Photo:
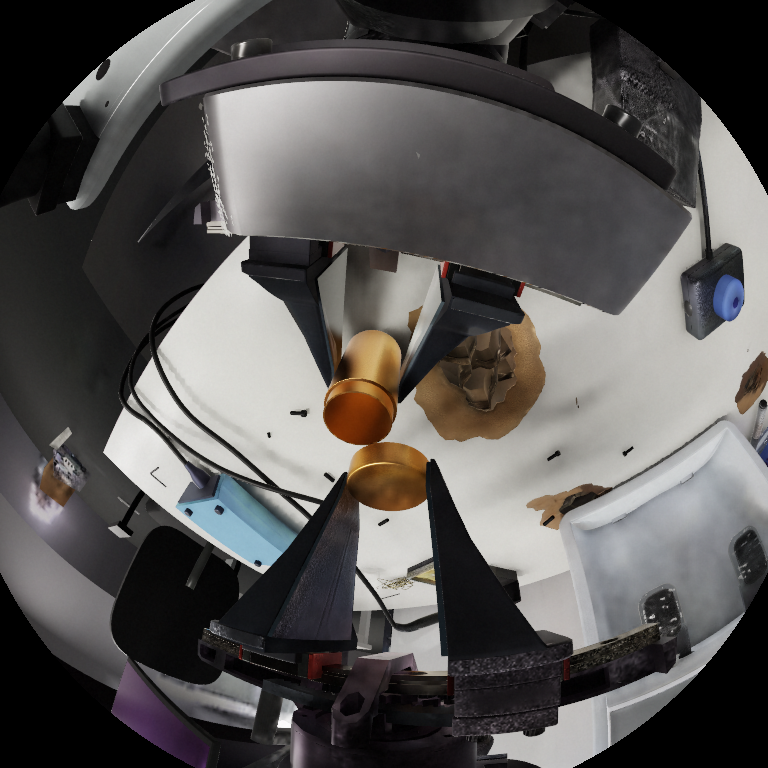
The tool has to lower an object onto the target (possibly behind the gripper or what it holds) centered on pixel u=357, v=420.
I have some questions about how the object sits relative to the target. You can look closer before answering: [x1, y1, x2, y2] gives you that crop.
[320, 360, 550, 590]
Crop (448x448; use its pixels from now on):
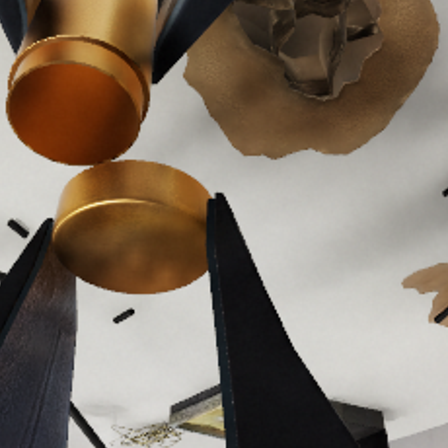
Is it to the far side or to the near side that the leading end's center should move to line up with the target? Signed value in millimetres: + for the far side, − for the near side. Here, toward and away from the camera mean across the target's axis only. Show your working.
Leading end at (136, 214), target at (72, 117)
Gap along the axis ≈ 16.4 mm
Pushed straight on, it lands at (141, 160)
Its miss has a component of 31.6 px to the far side
Scale that way ≈ 3.24 px/mm
Offset = 31.6 / 3.24 = 9.8 mm
=> -9.8
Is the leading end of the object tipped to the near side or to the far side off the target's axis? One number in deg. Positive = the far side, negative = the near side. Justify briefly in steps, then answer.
If it were straight, the object would be seen about 50° from end-on
It's seen about 51° from end-on
Its back end leans 51 - 50 = 1° to the far side, so its leading end points to the near side
=> -1
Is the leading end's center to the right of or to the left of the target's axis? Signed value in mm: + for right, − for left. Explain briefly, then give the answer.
Leading end at (136, 214), target at (72, 117)
Gap along the axis ≈ 16.4 mm
Pushed straight on, it lands at (141, 160)
Its miss has a component of 75.7 px right
Scale that way ≈ 4.43 px/mm
Offset = 75.7 / 4.43 = 17.1 mm
=> 17.1
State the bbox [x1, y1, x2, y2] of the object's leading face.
[58, 159, 215, 259]
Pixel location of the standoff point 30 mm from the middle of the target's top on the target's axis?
(47, 222)
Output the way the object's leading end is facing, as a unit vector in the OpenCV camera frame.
[0.09, -0.55, 0.83]
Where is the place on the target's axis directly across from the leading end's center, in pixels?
(59, 170)
